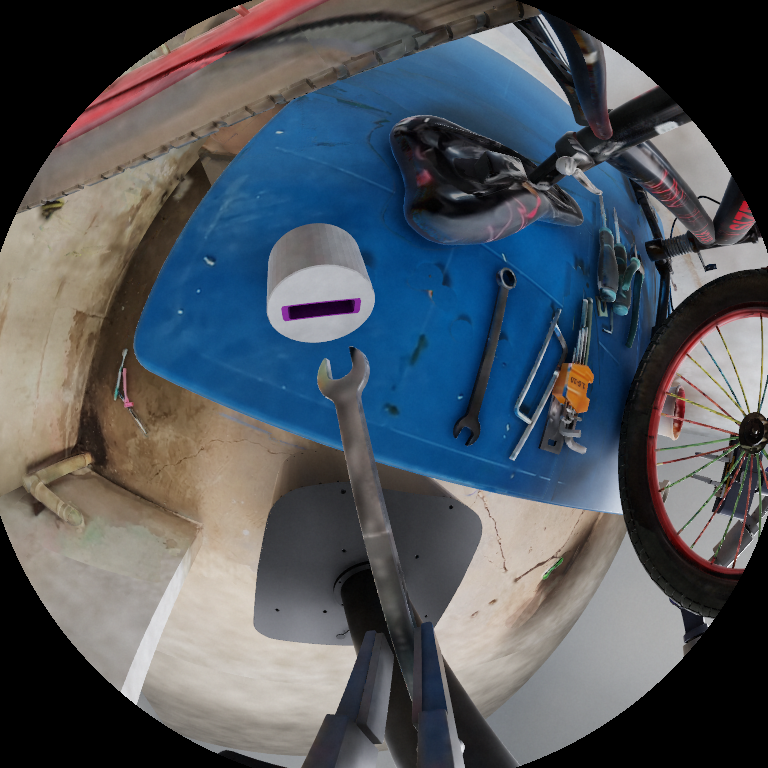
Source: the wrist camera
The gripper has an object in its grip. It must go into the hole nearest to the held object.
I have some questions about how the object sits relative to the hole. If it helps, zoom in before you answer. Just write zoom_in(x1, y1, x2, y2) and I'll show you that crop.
zoom_in(150, 270, 460, 580)
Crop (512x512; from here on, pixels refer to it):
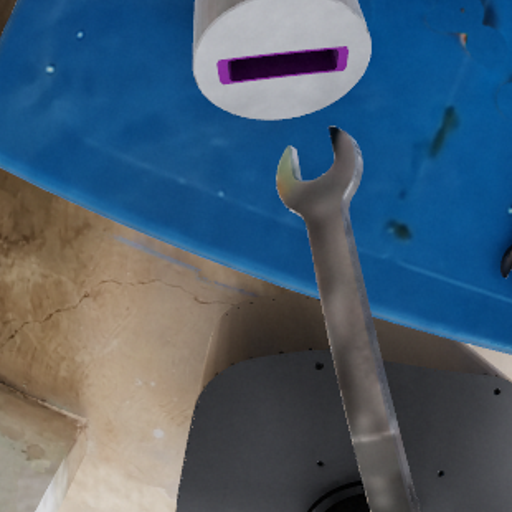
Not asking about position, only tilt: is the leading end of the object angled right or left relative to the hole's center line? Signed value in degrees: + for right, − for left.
1
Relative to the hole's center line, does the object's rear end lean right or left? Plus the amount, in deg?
1° left
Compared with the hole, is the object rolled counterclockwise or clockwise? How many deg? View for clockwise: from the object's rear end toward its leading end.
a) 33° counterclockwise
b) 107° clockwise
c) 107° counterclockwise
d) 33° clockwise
a
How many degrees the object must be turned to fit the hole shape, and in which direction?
33° clockwise
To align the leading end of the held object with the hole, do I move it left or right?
left
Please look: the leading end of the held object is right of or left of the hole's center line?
right
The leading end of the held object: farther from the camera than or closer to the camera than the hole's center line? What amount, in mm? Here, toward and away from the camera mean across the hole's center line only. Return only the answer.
20.5 mm farther
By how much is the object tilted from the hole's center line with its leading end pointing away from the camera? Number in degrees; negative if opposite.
-1
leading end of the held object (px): (311, 137)
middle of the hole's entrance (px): (283, 65)
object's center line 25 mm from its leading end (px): (325, 209)
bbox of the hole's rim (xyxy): [226, 48, 339, 82]
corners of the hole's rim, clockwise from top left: (226, 60), (339, 48), (336, 69), (229, 82)
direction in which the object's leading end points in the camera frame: [-0.23, -0.88, 0.43]
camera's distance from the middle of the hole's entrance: 13.7 cm
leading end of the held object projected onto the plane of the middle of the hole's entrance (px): (305, 105)
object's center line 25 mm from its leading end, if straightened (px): (326, 208)
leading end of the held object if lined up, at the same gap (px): (289, 99)
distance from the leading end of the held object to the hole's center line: 21.0 mm
